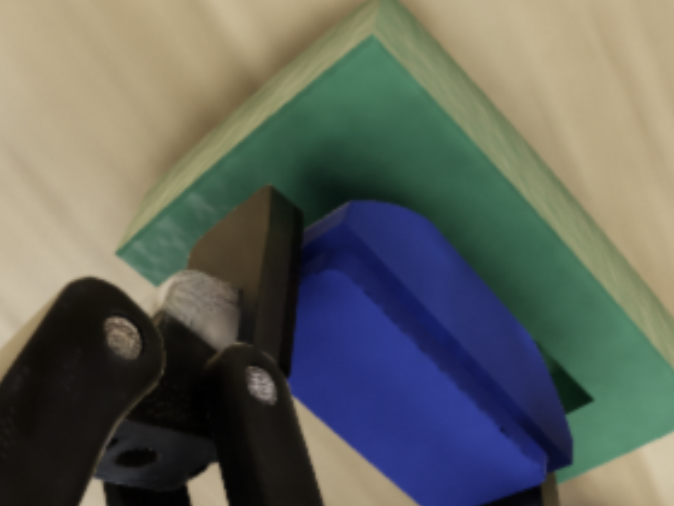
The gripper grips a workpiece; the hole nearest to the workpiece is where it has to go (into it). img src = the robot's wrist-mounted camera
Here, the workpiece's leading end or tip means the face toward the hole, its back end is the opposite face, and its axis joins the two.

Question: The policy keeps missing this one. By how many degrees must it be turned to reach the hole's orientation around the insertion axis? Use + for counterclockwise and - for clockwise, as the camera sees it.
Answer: 2°
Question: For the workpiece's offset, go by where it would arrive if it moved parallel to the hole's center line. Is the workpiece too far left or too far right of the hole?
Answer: left
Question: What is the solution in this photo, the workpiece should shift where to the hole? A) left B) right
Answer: B
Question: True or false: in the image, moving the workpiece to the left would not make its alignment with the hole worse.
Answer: False
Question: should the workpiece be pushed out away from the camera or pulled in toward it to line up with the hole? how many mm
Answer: pushed out away from the camera, 13 mm
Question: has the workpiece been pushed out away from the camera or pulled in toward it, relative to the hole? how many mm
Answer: pulled in toward the camera, 13 mm
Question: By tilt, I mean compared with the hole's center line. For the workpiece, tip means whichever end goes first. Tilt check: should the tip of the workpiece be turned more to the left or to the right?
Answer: left
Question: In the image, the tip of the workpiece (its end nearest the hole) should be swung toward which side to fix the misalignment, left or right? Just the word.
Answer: left
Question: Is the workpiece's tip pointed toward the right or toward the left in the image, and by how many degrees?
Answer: Toward the right, 5°
